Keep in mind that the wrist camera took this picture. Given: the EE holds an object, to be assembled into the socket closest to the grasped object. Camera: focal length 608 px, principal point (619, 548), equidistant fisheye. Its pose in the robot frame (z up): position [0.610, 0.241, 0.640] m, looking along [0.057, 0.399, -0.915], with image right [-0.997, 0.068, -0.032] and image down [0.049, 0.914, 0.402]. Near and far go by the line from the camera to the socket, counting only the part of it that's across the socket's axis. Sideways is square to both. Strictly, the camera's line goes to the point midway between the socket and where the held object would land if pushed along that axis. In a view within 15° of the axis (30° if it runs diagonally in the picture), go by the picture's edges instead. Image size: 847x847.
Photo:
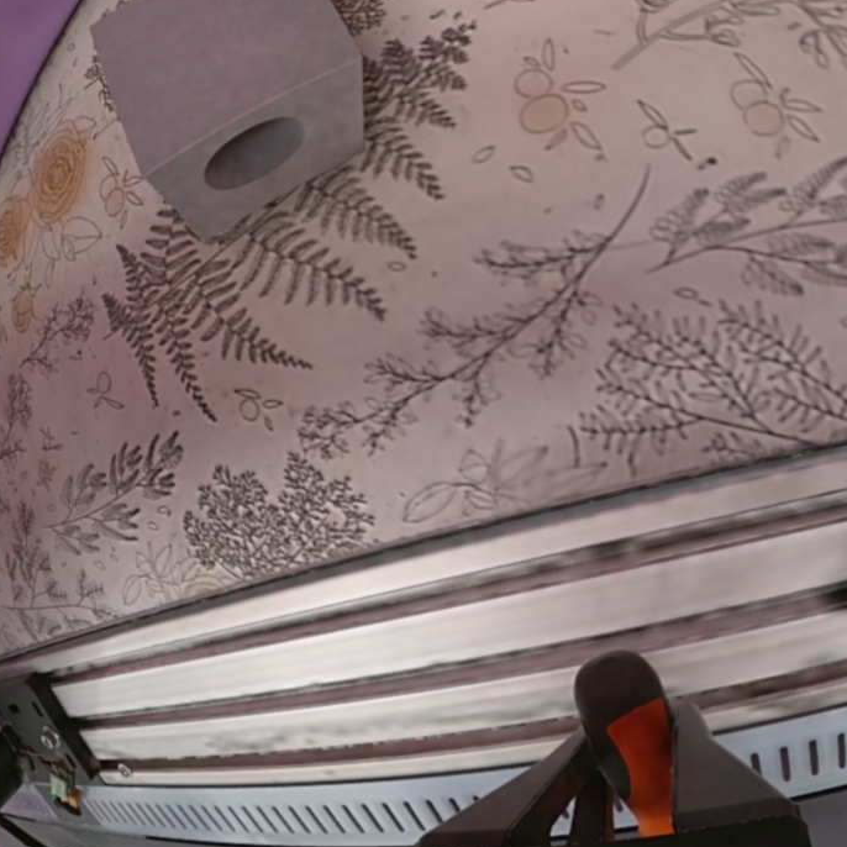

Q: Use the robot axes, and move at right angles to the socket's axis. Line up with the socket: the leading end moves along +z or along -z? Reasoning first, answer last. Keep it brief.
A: Move right ≈ -11.5 mm, along [-0.85, -0.36, -0.39]
Move farther from the camera ≈ 9.4 mm, along [0.35, 0.15, -0.92]
z: -11.5 × -0.39 + 9.4 × -0.92 = -4.2 mm
Final answer: -z
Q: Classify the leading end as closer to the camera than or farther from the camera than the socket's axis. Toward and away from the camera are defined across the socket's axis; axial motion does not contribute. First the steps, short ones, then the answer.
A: Leading end at (607, 665), socket at (255, 154)
Gap along the axis ≈ 148.6 mm
Pushed straight in, it lands at (291, 112)
Its miss has a component of 18.6 px closer to the camera
Scale that way ≈ 1.98 px/mm
Offset = 18.6 / 1.98 = 9.4 mm
Final answer: closer
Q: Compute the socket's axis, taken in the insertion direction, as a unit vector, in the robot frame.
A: [0.39, -0.92, 0.00]
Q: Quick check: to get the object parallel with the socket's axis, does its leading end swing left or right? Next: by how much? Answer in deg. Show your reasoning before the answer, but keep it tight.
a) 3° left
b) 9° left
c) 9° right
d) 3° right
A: Leading end at (607, 665)
50 mm back along its center line: (655, 793)
If it were straight, that would be at (689, 792)
The difference has a component of 28.4 px left
At about 3.47 px/mm, that's 28.4 / 3.47 = 8.2 mm
Its back end leans asin(8.2 / 50) = 9° that way, so its leading end points right
Final answer: b
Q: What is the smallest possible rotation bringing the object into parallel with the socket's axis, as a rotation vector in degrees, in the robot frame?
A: [3, 2, 12]
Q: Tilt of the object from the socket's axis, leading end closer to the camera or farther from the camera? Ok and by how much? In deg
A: closer, 8°
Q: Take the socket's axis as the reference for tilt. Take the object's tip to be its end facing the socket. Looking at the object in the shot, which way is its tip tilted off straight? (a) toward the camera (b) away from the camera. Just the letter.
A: a
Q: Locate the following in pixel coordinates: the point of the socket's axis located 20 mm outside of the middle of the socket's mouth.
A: (287, 218)
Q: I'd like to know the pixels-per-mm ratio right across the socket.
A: 4.4
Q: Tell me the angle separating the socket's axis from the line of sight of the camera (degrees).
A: 61°
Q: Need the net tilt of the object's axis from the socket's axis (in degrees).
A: 12°
